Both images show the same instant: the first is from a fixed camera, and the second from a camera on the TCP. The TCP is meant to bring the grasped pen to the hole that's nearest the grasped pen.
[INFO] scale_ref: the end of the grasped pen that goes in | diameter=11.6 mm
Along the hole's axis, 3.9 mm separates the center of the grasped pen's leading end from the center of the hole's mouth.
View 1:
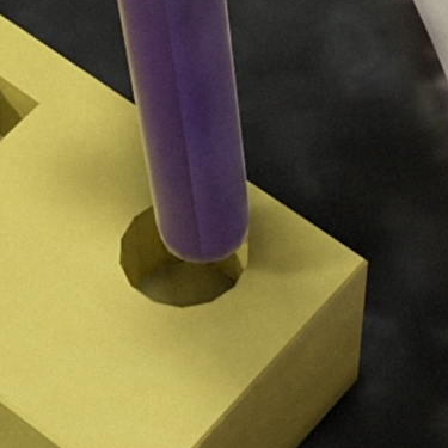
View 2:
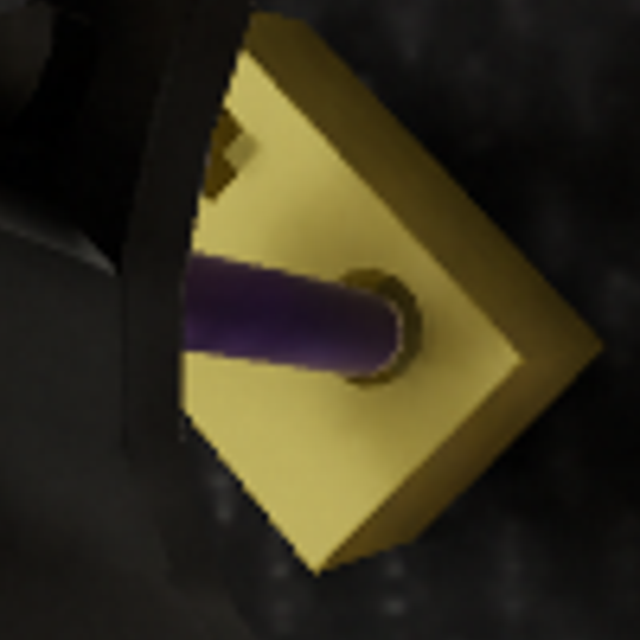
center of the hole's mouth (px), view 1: x=183, y=251
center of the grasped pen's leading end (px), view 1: x=205, y=237
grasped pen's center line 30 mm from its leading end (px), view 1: x=183, y=66
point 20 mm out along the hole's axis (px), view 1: x=177, y=160
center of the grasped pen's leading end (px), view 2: x=373, y=335
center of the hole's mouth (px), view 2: x=368, y=327
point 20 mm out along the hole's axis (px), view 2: x=295, y=334
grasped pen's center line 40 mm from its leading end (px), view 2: x=201, y=305
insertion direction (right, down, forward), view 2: [0.58, 0.09, 0.81]
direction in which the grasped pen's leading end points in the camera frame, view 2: [0.62, 0.21, 0.76]
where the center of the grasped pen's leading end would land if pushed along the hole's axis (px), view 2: x=386, y=333
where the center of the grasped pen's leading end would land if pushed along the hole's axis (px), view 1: x=206, y=254
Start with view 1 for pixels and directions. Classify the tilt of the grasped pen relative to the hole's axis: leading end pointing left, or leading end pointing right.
right
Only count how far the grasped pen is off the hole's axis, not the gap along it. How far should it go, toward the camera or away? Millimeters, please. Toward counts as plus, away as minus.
-0.6 mm
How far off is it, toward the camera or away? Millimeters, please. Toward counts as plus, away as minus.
+0.6 mm
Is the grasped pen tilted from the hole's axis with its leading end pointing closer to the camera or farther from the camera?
closer
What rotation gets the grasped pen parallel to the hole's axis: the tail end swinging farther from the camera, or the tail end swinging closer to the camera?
closer
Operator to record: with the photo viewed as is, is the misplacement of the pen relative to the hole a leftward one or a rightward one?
Rightward
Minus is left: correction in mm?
-2.8 mm
